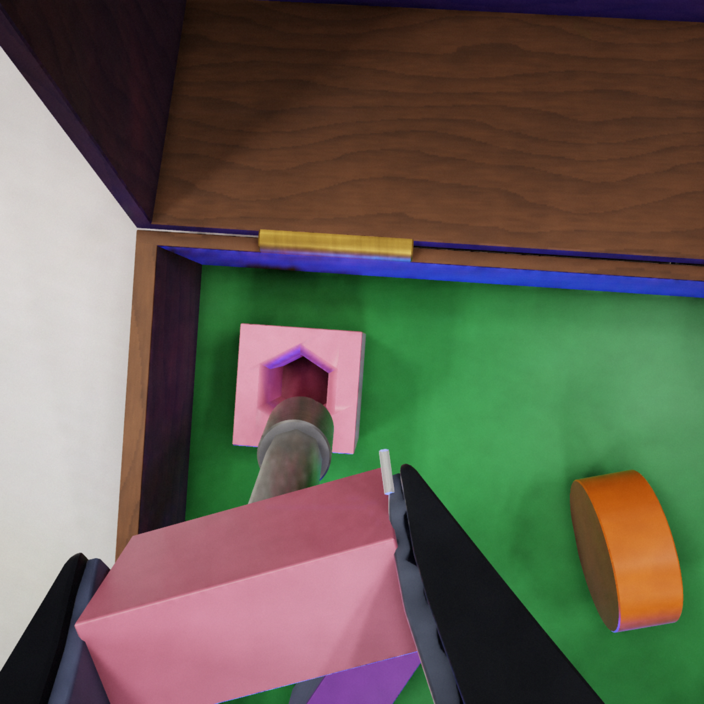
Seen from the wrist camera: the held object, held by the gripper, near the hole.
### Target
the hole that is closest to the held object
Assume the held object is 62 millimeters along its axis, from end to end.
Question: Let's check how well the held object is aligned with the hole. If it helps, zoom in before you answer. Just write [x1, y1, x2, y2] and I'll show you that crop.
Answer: [180, 300, 430, 550]
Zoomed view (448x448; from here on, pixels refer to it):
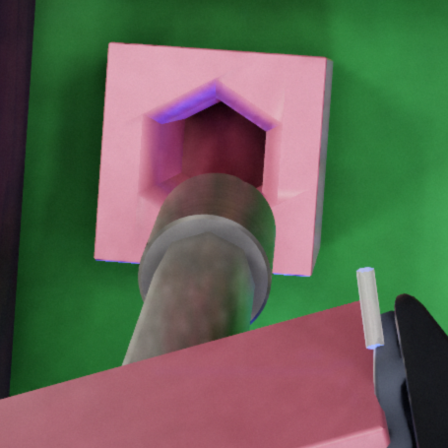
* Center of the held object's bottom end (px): (216, 229)
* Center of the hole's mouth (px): (209, 159)
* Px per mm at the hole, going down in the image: 8.5
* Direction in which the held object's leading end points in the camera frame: [0.00, -0.20, 0.98]
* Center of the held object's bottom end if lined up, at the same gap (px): (171, 179)
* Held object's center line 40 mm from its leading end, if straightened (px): (145, 299)
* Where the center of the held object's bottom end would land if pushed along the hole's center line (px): (246, 200)
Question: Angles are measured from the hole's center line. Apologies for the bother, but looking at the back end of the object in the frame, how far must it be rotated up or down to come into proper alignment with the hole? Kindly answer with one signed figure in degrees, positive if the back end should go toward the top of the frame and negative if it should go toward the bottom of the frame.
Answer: +11°
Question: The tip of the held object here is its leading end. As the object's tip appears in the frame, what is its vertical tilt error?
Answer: Tip tilted up
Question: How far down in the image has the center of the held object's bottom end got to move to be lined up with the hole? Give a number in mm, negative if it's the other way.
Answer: -4.8
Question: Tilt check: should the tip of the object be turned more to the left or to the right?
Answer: right
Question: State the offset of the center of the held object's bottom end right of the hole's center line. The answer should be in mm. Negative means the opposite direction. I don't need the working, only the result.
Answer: 4.3
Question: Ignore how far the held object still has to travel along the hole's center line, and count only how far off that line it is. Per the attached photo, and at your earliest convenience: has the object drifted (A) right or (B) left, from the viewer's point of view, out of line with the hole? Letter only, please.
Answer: A
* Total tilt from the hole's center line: 11°
